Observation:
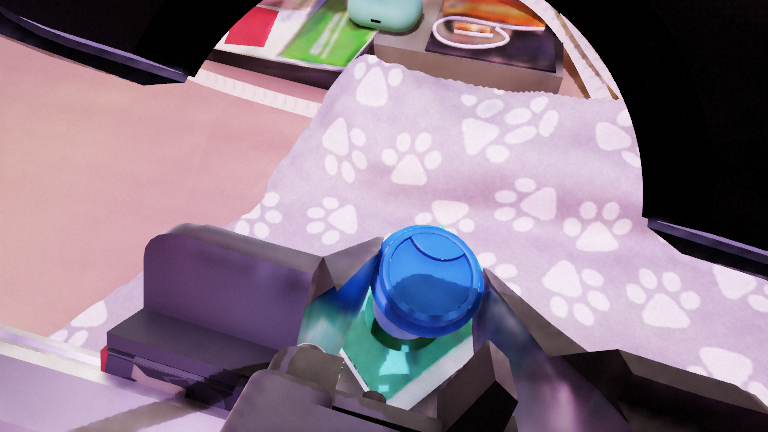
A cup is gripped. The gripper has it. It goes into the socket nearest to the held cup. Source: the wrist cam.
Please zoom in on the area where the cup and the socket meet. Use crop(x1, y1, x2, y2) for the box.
crop(280, 230, 460, 410)
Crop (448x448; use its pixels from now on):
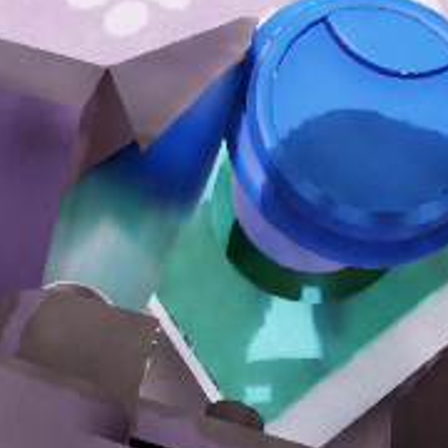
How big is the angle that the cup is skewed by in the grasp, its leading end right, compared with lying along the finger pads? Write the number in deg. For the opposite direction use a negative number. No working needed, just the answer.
-2
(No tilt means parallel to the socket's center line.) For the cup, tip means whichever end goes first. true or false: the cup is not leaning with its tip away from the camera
false
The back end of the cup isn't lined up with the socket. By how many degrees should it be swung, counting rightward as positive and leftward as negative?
-12°
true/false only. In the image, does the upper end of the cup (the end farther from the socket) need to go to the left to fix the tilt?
true
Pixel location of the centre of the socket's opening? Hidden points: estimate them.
(311, 201)
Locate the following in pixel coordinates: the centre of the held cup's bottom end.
(310, 191)
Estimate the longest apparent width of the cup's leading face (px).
165 px
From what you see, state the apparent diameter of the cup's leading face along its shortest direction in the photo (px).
155 px
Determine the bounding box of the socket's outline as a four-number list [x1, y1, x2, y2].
[211, 111, 412, 303]
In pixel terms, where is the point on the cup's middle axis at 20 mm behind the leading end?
(336, 157)
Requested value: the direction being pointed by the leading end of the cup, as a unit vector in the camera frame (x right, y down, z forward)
[-0.15, 0.44, 0.88]
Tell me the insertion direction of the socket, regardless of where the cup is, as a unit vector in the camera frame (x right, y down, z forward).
[0.07, 0.57, 0.82]
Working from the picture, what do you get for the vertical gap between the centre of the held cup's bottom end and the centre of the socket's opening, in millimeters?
5 mm
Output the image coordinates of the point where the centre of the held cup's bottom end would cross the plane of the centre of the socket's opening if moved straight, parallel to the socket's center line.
(311, 201)
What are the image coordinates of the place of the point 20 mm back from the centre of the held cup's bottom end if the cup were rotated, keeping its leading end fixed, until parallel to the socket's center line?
(307, 139)
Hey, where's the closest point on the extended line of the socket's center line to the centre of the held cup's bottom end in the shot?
(311, 190)
